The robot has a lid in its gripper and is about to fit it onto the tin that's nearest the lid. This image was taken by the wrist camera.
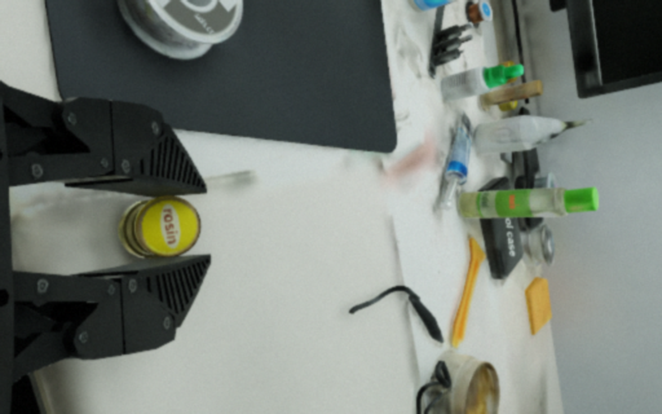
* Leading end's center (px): (167, 226)
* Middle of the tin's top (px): (159, 228)
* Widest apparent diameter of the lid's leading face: 64 px
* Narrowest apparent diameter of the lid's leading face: 60 px
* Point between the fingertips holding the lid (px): (181, 225)
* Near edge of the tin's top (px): (131, 230)
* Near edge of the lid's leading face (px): (134, 229)
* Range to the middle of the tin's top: 22.8 cm
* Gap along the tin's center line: 4.5 mm
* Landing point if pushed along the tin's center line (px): (163, 226)
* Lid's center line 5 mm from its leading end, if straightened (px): (171, 226)
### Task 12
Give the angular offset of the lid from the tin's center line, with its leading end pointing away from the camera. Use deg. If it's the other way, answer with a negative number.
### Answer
16
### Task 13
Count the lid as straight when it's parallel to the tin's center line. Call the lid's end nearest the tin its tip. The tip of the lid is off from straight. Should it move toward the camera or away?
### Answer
toward
